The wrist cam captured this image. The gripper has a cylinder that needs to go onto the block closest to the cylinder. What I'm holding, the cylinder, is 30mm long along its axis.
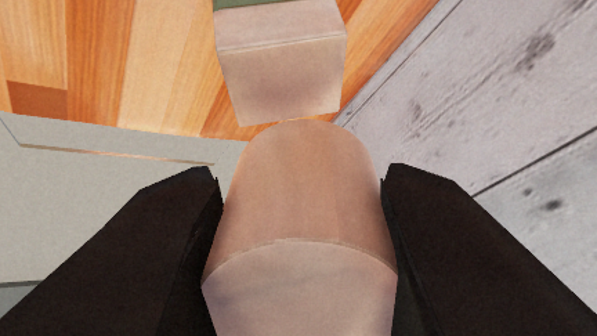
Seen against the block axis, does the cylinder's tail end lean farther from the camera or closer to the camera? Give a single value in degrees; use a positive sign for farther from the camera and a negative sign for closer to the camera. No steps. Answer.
-27
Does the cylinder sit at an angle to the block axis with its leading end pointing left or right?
right
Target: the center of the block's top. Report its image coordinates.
(287, 87)
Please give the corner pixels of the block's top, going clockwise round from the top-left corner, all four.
(214, 51), (349, 33), (340, 113), (239, 129)
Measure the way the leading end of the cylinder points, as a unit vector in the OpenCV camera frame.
[-0.01, -0.51, 0.86]
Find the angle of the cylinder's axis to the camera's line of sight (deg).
37°
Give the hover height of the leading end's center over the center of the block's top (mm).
26.6 mm
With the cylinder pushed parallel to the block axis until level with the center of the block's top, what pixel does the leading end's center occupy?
(286, 85)
